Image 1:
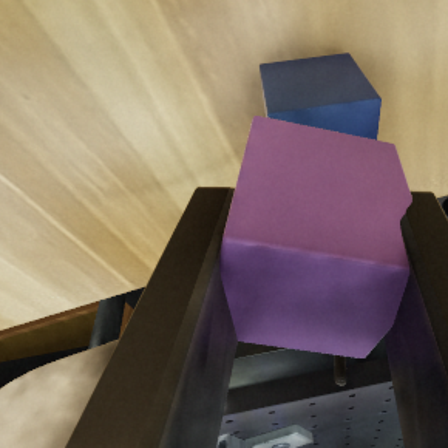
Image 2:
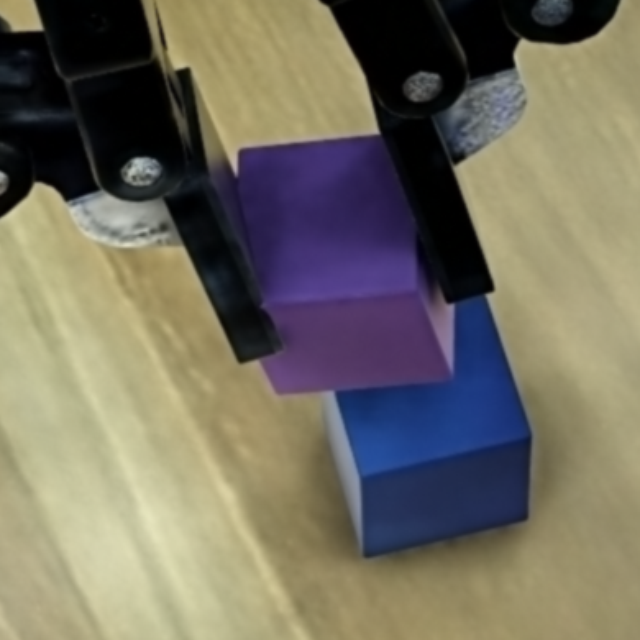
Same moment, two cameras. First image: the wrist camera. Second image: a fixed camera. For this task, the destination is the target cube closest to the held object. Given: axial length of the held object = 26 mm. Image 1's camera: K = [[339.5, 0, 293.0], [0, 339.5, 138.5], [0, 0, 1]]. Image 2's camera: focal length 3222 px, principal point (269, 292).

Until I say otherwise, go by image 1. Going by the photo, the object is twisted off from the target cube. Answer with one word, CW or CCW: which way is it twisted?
CW
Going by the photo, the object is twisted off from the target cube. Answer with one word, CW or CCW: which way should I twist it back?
CCW
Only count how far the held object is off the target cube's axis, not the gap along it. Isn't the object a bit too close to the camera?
Yes
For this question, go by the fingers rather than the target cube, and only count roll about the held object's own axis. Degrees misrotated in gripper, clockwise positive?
+13°
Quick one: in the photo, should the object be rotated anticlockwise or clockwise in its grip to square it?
It should be rotated anticlockwise in its grip.
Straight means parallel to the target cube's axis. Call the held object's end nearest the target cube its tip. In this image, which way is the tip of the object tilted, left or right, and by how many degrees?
Right, 11 degrees
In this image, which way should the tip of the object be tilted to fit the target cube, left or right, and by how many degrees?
Left, 11 degrees
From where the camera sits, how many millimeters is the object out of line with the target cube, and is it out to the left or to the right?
6 mm, to the left
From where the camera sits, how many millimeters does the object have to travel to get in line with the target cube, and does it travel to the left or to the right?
6 mm, to the right
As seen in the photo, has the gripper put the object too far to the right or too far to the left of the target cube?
It has put it too far to the left.
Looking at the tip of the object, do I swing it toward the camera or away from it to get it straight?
Toward
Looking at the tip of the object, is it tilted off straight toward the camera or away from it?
Away
